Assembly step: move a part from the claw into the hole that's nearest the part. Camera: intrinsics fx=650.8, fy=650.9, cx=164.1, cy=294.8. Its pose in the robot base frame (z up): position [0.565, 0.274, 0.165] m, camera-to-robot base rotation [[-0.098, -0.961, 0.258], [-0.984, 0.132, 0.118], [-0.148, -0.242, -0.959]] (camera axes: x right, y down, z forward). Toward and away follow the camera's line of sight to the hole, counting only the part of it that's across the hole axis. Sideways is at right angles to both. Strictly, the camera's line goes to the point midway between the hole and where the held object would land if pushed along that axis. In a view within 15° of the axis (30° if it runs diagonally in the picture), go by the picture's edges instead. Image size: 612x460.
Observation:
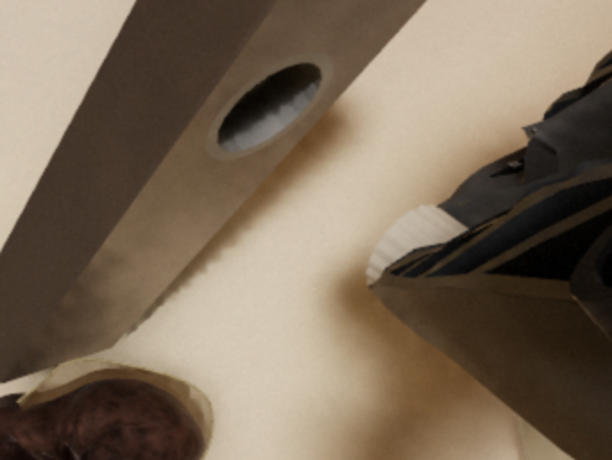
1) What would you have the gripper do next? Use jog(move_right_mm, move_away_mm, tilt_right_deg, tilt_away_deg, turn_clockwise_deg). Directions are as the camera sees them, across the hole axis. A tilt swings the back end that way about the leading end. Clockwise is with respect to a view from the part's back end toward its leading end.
jog(-3.8, -8.8, -16, 21, 0)

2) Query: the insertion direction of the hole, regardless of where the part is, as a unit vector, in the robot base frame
[0.91, 0.41, 0.00]

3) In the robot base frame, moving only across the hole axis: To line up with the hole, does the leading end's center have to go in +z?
yes

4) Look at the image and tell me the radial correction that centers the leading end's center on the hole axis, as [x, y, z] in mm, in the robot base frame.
[-2.6, 5.8, 7.2]

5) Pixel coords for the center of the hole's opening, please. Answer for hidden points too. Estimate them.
(269, 110)

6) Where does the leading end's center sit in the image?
(405, 250)

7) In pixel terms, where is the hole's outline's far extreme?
(284, 128)

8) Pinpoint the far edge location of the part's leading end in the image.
(422, 266)

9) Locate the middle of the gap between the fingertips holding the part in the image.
(414, 256)

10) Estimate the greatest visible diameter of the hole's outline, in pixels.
126 px

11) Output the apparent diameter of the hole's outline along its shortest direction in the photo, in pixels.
51 px

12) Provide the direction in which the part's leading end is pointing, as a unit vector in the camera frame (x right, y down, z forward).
[-0.51, -0.56, 0.66]

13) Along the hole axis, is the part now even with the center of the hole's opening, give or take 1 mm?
no

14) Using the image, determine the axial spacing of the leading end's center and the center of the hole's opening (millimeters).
28 mm

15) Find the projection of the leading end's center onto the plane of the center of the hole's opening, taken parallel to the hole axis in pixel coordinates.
(302, 112)

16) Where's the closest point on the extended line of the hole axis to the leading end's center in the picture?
(376, 257)
